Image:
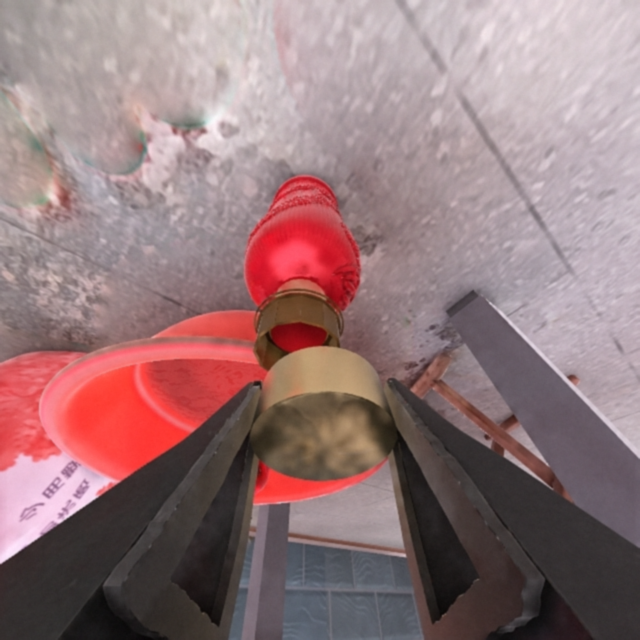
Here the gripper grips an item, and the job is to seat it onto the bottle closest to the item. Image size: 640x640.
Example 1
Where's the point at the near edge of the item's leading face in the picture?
[324, 345]
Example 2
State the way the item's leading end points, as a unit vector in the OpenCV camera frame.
[-0.02, -0.51, 0.86]
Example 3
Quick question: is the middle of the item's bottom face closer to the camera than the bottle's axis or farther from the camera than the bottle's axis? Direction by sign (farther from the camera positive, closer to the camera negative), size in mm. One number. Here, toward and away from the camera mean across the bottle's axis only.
-1
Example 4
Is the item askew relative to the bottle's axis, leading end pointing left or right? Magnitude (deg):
1° right
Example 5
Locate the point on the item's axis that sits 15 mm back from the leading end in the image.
[323, 424]
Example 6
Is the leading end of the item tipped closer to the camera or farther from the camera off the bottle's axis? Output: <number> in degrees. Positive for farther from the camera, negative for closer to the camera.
8
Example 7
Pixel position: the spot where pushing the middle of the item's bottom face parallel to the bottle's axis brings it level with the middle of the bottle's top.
[320, 352]
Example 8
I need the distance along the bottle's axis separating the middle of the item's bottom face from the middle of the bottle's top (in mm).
22
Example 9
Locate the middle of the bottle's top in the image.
[298, 353]
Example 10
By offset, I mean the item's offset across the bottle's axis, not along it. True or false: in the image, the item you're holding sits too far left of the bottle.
False
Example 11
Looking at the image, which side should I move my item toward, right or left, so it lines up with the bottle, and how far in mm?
Left, 11 mm
